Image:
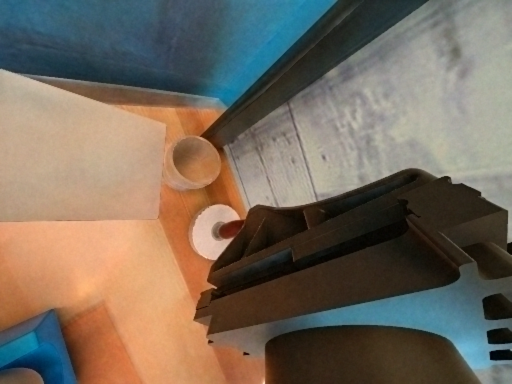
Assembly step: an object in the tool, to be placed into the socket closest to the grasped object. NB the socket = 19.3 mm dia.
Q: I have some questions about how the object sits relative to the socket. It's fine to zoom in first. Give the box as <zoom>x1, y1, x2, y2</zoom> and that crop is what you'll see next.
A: <zoom>180, 180, 280, 280</zoom>
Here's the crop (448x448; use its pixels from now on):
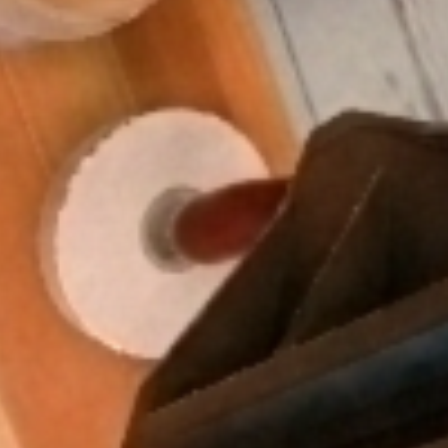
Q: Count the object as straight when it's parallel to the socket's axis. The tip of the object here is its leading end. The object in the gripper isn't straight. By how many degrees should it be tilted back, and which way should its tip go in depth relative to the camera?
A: 5.9°, tip away from the camera
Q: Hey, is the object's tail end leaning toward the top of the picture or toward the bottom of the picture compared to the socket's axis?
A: up
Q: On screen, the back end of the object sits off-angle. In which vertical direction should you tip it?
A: Down
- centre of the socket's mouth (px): (180, 228)
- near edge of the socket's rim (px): (148, 224)
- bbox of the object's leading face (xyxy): [166, 202, 218, 265]
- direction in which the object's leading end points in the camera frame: [-0.73, 0.34, 0.60]
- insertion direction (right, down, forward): [-0.64, 0.13, 0.76]
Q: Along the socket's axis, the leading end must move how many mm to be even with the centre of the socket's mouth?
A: Can't tell exactly from this far: probably 9 to 30 mm. A closer look would settle it.
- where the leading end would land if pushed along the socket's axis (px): (173, 231)
